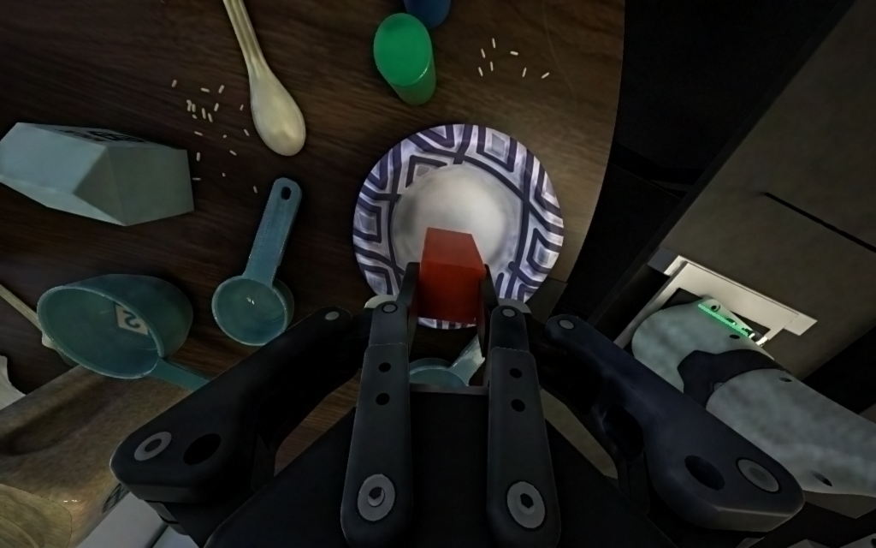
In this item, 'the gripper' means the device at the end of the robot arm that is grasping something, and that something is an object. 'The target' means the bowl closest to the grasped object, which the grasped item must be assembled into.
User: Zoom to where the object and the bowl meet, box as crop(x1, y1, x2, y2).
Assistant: crop(240, 20, 600, 380)
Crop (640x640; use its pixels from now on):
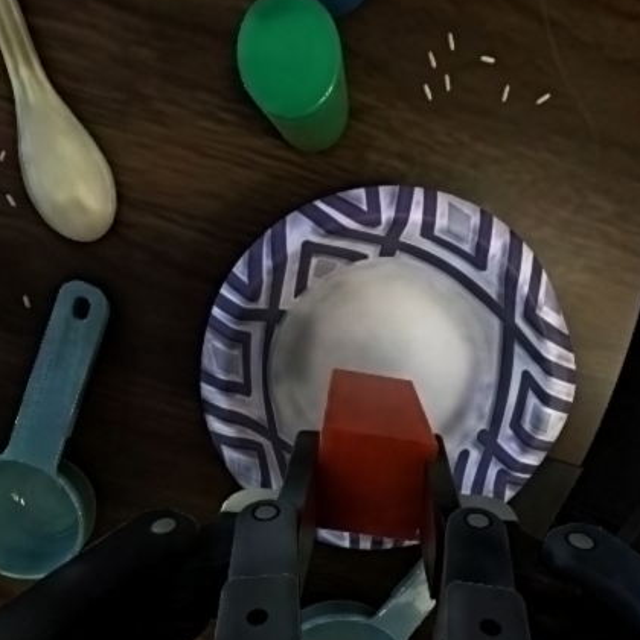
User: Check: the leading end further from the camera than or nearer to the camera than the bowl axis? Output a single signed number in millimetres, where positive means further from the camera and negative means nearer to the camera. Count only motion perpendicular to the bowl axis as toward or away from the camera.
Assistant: 0
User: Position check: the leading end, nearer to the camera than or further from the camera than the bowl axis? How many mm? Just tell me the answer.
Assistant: 0 mm
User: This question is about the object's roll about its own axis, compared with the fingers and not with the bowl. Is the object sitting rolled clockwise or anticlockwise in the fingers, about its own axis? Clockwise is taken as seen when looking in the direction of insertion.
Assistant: Clockwise
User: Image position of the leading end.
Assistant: (365, 411)
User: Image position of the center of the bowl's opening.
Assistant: (383, 395)
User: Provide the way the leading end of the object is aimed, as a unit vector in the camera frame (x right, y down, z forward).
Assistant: [0.00, -0.41, 0.91]
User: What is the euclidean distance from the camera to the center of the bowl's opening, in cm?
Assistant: 19.8 cm
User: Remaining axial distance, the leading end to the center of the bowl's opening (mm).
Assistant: 20 mm
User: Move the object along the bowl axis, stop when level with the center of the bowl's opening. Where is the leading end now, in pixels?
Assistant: (366, 395)
